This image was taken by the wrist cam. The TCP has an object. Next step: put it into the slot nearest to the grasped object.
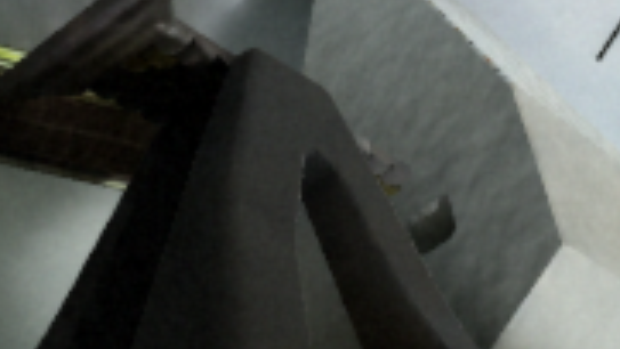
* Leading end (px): [383, 197]
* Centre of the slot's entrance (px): [403, 244]
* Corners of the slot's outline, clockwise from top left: [352, 254], [447, 192], [458, 233], [359, 295]
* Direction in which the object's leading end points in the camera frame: [0.67, 0.46, 0.58]
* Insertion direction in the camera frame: [0.67, 0.48, 0.56]
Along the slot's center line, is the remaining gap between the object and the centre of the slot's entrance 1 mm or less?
No
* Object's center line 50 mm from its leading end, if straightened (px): [108, 32]
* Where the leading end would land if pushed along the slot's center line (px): [417, 217]
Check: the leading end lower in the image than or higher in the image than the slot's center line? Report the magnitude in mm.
Higher, 4.3 mm
